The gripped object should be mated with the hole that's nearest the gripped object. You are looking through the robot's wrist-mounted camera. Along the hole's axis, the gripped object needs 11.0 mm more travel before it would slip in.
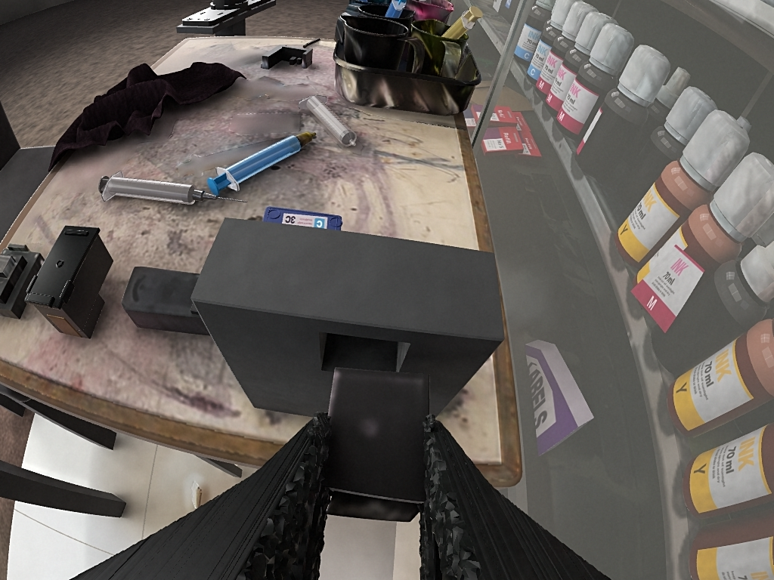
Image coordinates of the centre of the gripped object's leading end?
[382, 388]

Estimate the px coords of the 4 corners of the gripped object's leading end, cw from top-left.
[334, 366], [430, 373], [421, 404], [345, 398]

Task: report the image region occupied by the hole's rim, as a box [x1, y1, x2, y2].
[318, 331, 410, 379]

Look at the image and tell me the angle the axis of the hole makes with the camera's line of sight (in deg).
66°

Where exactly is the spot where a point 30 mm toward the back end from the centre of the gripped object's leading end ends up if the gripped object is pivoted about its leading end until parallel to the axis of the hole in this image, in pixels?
[374, 491]

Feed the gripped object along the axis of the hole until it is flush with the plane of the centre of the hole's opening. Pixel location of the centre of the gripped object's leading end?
[385, 354]

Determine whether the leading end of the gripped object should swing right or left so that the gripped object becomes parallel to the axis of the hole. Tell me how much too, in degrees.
Left, 1°

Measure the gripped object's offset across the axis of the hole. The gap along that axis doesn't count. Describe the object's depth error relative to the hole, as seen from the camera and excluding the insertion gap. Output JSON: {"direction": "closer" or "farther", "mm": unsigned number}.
{"direction": "closer", "mm": 4.8}

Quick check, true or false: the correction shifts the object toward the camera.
False

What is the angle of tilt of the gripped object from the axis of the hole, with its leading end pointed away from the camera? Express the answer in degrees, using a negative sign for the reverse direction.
-1

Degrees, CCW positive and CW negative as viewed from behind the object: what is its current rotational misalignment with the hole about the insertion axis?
8°

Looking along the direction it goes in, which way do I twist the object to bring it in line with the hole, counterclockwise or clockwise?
Twist it 8° clockwise.
